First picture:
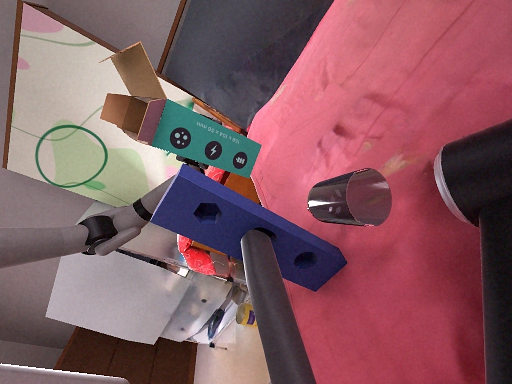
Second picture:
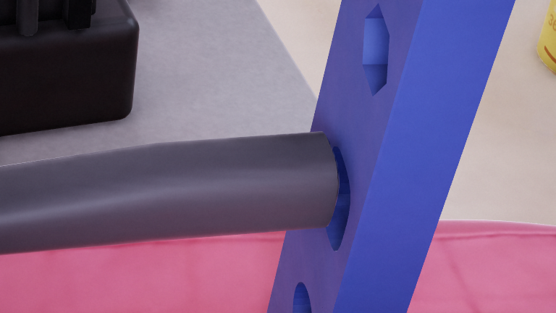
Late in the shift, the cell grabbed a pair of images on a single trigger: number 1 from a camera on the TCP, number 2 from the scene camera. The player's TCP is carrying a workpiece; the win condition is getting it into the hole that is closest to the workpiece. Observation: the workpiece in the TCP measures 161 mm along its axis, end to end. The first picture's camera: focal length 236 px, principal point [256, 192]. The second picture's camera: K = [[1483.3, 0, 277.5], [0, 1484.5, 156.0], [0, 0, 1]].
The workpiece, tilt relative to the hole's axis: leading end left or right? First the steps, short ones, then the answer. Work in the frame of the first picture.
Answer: Leading end at [255, 240]
50 mm back along its center line: [265, 285]
If it were straight, that would be at [263, 288]
The difference has a component of 2.3 px right
At about 1.45 px/mm, that's 2.3 / 1.45 = 1.6 mm
Its back end leans asin(1.6 / 50) = 2° that way, so its leading end points left
Final answer: Left

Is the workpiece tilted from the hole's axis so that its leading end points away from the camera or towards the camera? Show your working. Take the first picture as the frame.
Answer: If it were straight, the workpiece would be seen about 42° from end-on
It's seen about 39° from end-on
Its back end leans 42 - 39 = 3° towards the camera, so its leading end points away from the camera
Final answer: Away

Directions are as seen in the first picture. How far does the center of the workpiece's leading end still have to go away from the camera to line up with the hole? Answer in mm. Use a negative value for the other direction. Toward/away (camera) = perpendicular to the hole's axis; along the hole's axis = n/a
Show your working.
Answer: The first picture: leading end at [255, 240], hole at [261, 239]
The second picture: leading end at [325, 179], hole at [335, 198]
Let g be the gap along the axis, d the offset away from the first picture's camera, and s the offset to the right in the first picture
s ≈ -5.5 mm
In the first picture it looks -0.1 mm out along the axis: 0.67 g + 0.74 d + 0.01 s = -0.1
In the second picture it looks 2.5 mm out along the axis: 0.96 g + 0.27 d + 0.02 s = 2.5
Solving: g = 3.7 mm, d = -3.4 mm
Final answer: 3.4
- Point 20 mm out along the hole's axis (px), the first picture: [264, 255]
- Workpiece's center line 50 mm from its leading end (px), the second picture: [141, 192]
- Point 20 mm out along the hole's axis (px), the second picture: [263, 201]
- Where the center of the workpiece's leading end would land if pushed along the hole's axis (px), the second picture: [338, 179]
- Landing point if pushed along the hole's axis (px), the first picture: [255, 237]

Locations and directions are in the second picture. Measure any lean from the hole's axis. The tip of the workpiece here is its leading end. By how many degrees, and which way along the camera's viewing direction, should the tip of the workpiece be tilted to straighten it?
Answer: 3° toward the camera

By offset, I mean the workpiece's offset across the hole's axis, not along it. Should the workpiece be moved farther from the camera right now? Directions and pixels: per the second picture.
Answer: Yes
